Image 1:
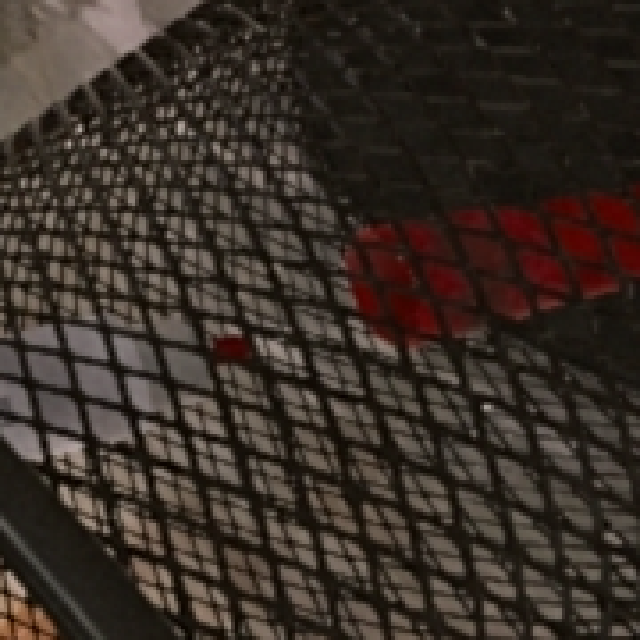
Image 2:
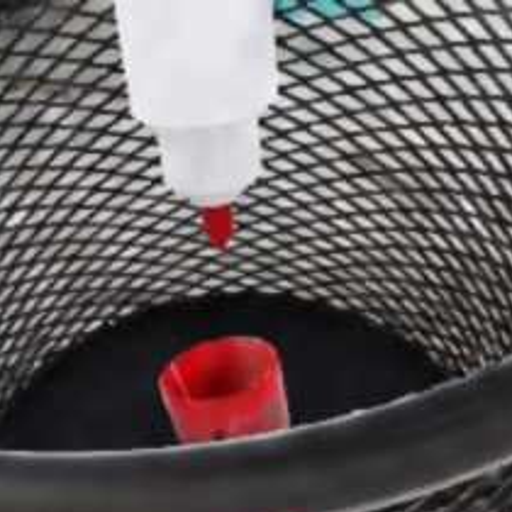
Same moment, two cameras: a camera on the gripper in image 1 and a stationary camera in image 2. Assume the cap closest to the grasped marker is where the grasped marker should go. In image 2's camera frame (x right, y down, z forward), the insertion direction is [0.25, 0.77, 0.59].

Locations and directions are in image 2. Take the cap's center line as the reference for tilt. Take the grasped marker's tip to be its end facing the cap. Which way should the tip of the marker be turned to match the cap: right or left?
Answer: Right
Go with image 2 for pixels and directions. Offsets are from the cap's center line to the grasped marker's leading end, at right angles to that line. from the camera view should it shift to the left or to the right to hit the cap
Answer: to the left
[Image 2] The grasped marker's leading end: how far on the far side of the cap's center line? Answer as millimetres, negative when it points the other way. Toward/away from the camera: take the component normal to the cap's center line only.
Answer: -3.8
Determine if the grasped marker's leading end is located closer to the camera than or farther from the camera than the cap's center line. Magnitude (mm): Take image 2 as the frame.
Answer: Closer, 3.8 mm
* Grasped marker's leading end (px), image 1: (256, 343)
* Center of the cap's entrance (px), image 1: (380, 289)
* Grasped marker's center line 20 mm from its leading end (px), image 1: (76, 383)
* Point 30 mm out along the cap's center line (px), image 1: (107, 350)
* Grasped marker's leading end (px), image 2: (221, 248)
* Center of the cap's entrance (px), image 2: (217, 368)
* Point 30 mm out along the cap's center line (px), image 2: (148, 111)
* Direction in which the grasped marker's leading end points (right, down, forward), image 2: [0.14, 0.77, 0.62]
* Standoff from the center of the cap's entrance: 15.8 mm
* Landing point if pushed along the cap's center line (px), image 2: (252, 376)
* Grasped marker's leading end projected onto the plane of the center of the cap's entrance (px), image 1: (410, 309)
